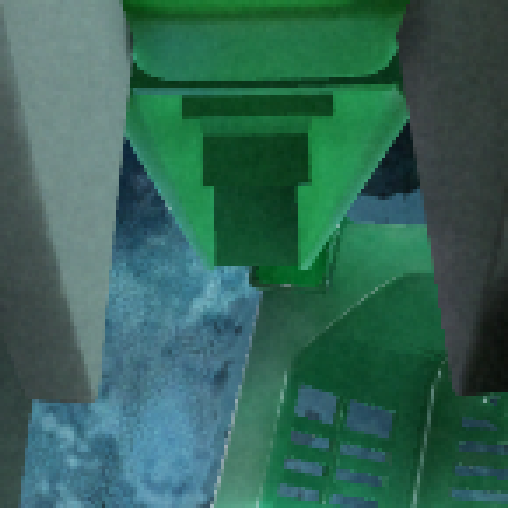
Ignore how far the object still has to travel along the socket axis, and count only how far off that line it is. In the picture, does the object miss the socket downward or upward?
It misses downward in the picture.
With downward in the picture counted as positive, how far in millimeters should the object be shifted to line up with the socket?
-1.5 mm
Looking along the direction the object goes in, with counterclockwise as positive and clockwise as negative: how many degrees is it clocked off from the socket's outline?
11°
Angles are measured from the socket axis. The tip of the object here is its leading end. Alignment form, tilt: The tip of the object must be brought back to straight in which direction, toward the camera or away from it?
The tip must be brought back 30° toward the camera.
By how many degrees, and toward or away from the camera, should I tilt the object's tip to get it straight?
30 degrees, toward the camera.
